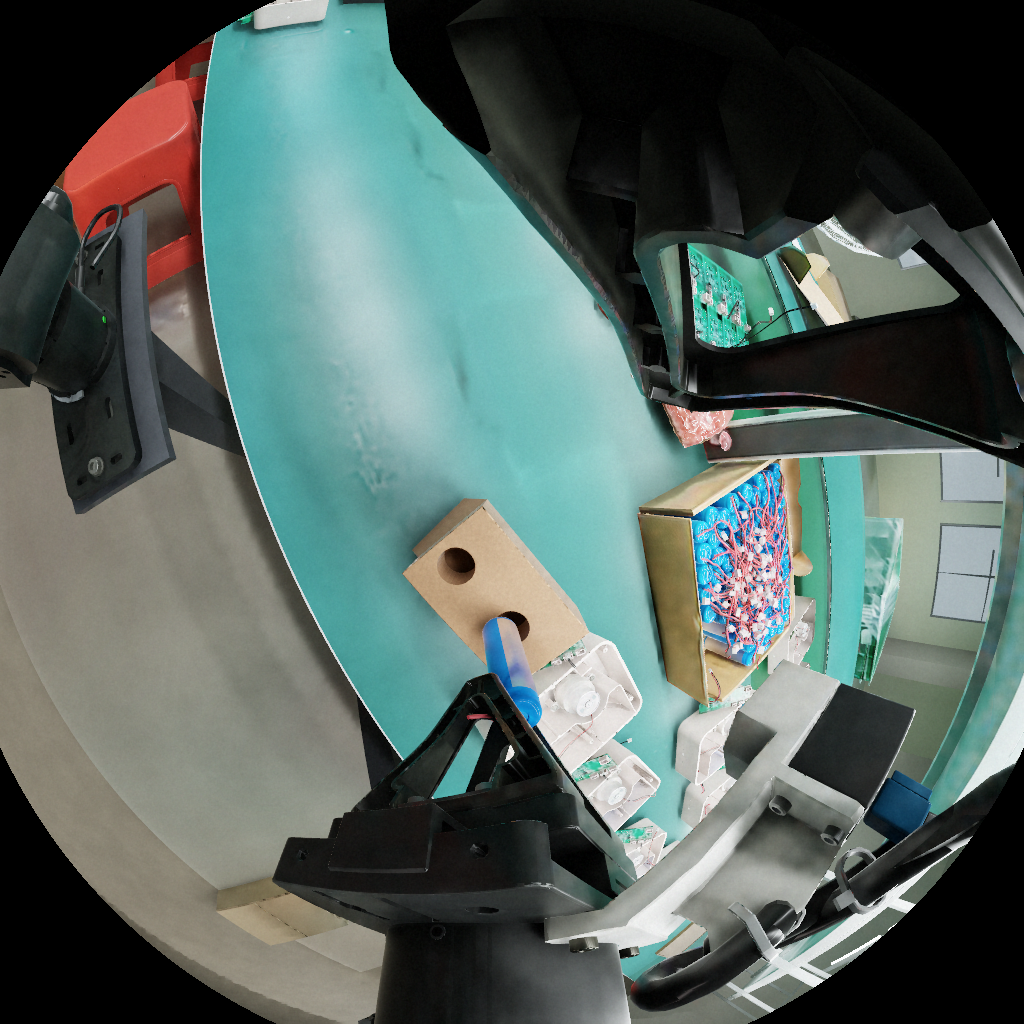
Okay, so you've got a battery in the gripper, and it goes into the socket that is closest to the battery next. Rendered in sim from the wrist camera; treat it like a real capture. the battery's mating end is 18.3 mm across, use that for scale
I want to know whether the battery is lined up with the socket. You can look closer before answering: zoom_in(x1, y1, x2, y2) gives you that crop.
zoom_in(430, 570, 570, 710)
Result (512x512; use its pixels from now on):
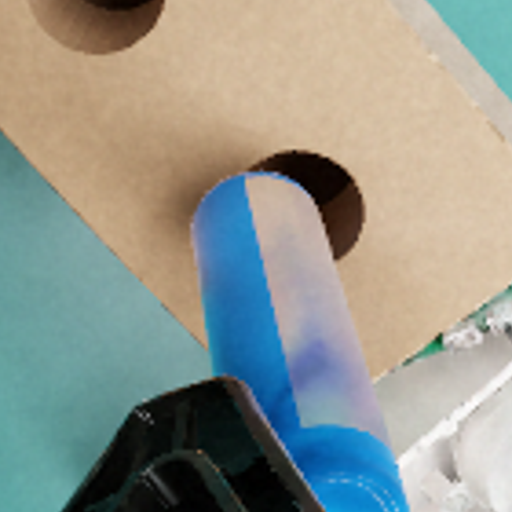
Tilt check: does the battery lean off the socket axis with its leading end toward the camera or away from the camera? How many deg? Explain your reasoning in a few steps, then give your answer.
Leading end at [254, 223]
50 mm back along its center line: [306, 448]
If it were straight, that would be at [243, 404]
The difference has a component of 46.9 px away from the camera
At about 7.36 px/mm, that's 46.9 / 7.36 = 6.4 mm
Its rear end leans asin(6.4 / 50) = 7° that way, so its leading end points toward the camera
So: toward, 7°
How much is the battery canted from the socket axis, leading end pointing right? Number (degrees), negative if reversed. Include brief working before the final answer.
Leading end at [254, 223]
50 mm back along its center line: [306, 448]
If it were straight, that would be at [243, 404]
The difference has a component of 64.6 px right
At about 9.01 px/mm, that's 64.6 / 9.01 = 7.2 mm
Its rear end leans asin(7.2 / 50) = 8° that way, so its leading end points left
So: -8
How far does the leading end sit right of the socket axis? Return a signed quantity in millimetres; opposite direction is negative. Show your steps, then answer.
Leading end at [254, 223], socket at [296, 213]
Gap along the axis ≈ 4.9 mm
Pushed straight in, it lands at [255, 210]
Its miss has a component of 41.2 px left
Scale that way ≈ 6.87 px/mm
Offset = 41.2 / 6.87 = 6.0 mm
So: -6.0
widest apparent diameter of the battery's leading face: 127 px
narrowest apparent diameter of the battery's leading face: 106 px
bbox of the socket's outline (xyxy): [228, 150, 364, 274]
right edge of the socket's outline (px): [365, 215]
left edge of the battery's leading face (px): [190, 226]
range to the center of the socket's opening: 21.0 cm
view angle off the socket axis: 24°
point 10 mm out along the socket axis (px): [296, 242]
